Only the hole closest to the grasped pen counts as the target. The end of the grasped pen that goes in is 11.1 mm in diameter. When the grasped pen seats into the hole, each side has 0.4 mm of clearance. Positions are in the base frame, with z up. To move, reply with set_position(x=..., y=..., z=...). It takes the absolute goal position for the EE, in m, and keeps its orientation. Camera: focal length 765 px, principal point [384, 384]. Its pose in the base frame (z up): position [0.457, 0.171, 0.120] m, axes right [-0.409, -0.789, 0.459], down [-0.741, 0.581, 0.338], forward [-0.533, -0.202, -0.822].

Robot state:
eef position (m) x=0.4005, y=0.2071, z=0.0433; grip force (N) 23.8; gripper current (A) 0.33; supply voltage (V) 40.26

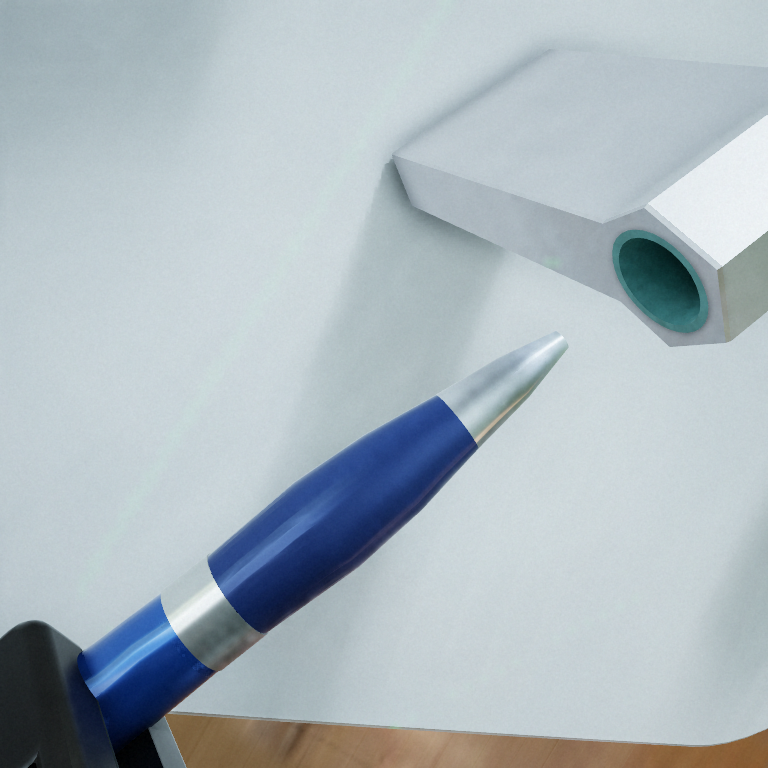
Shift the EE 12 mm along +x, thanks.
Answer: set_position(x=0.4125, y=0.2071, z=0.0433)
